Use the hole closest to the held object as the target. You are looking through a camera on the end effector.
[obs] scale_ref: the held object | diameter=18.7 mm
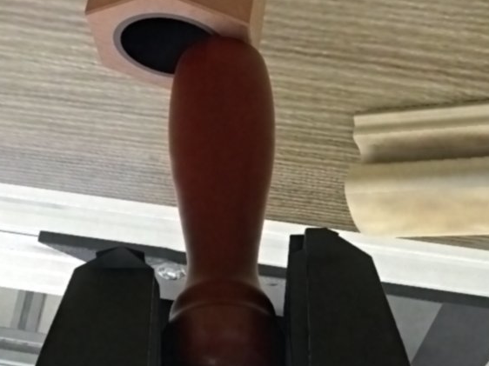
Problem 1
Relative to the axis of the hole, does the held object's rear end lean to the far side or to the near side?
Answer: near side
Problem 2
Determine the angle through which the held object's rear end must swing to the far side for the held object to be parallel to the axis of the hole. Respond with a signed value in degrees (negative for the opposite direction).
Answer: 21
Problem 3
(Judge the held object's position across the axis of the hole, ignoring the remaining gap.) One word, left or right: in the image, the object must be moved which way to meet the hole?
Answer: left
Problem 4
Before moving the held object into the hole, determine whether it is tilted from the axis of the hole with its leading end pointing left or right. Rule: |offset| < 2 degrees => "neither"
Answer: left
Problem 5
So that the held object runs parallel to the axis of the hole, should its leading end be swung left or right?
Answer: right
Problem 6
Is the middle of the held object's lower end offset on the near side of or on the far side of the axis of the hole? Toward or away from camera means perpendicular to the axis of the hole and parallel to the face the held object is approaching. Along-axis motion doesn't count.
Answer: near side
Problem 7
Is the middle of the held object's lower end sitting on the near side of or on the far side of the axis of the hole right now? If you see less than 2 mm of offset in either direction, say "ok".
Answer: ok
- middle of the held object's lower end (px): (221, 70)
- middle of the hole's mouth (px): (171, 47)
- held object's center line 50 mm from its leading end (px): (222, 278)
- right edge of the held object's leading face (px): (266, 75)
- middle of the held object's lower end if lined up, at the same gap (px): (167, 64)
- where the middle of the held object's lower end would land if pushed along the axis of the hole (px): (224, 53)
